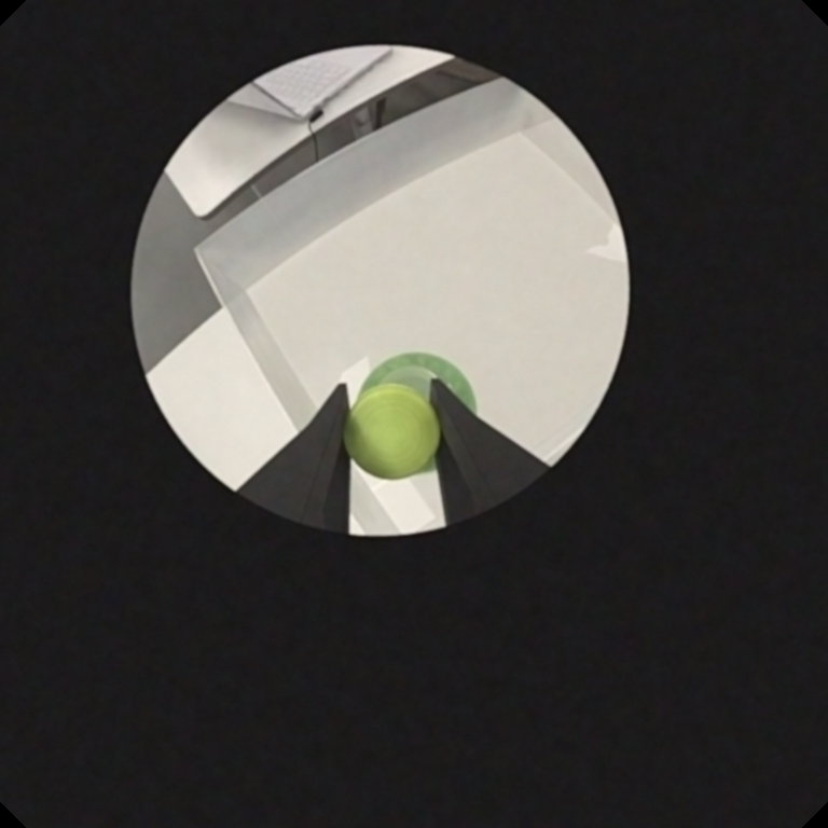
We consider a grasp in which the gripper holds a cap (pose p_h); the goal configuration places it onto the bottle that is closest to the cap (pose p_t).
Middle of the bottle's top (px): [408, 398]
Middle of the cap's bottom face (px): [391, 429]
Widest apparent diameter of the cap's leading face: 91 px
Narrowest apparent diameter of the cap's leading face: 89 px
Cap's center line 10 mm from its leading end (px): [391, 433]
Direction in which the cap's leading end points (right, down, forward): [-0.06, -0.08, 0.99]
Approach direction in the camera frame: [0.07, 0.11, 0.99]
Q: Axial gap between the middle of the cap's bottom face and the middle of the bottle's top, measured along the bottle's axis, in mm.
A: Can't tell exactly when looking along the axis: roughly 13 to 30 mm. A look from the side would help.
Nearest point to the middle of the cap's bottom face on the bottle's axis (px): [403, 389]
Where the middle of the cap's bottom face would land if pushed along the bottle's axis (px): [397, 433]
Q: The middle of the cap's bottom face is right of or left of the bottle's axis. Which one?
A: Left
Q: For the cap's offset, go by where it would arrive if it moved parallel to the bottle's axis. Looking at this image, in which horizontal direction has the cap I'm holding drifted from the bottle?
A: To the left.
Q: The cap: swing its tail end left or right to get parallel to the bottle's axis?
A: Left
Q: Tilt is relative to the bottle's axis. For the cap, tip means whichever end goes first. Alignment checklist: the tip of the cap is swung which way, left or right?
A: left
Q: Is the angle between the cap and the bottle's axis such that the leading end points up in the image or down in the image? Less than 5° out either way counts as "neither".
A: Up
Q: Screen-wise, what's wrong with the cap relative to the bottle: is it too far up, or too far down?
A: It's too far down on the screen.
